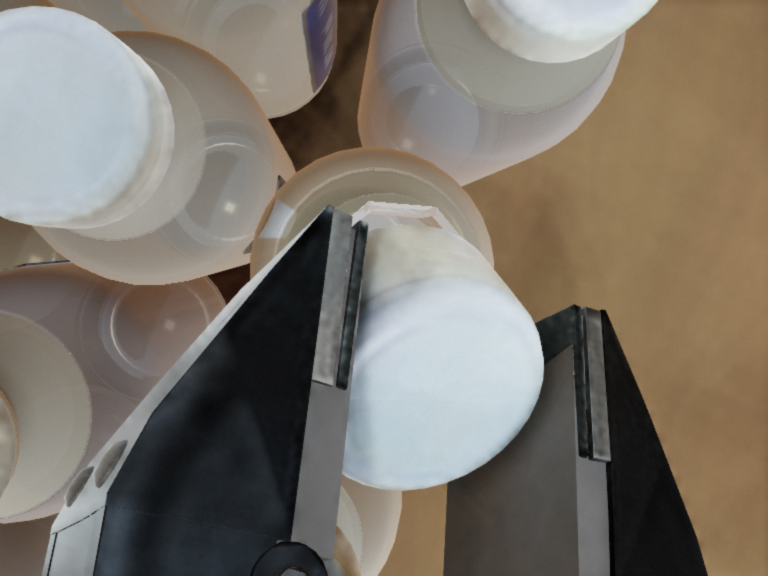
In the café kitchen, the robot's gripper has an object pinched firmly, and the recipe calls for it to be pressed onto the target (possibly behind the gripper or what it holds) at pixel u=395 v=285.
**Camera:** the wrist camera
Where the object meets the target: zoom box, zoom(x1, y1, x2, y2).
zoom(150, 116, 610, 576)
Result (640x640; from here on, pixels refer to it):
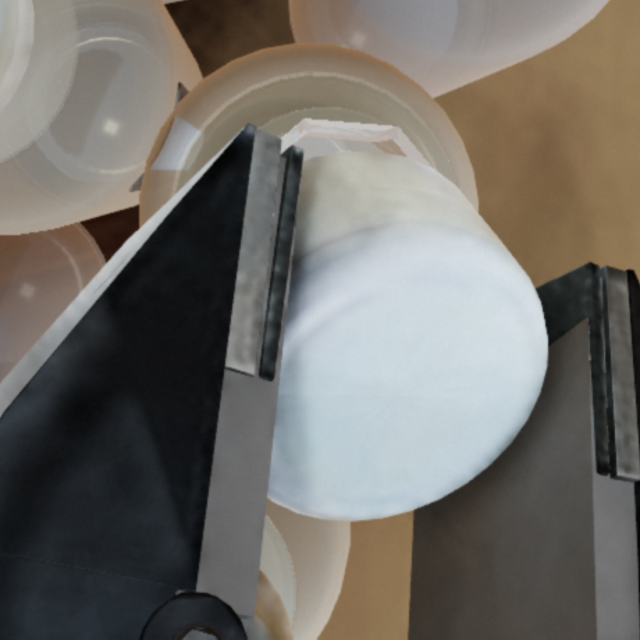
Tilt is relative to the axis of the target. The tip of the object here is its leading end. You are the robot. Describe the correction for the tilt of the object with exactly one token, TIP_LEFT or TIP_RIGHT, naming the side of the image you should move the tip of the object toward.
TIP_RIGHT
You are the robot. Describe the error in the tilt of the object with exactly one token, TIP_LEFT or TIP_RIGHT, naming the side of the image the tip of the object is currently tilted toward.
TIP_LEFT
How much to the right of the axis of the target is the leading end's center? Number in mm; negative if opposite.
-1
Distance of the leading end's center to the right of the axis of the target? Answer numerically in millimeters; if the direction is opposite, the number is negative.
-1
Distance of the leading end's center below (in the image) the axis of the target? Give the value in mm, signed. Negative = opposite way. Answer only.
5
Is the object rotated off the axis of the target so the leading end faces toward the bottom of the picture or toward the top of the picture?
Up
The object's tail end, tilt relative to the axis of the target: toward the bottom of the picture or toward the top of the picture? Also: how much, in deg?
25° down
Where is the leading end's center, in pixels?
[337, 291]
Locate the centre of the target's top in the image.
[341, 236]
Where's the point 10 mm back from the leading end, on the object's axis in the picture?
[367, 345]
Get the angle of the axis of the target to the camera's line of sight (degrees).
5
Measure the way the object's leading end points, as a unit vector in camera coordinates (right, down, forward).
[-0.27, -0.47, 0.84]
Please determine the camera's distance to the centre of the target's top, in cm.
12.1 cm
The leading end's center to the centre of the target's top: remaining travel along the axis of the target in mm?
Can't tell exactly from nearly end-on: about 1 to 15 mm. A side view would help.
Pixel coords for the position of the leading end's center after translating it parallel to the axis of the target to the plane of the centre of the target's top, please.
[332, 283]
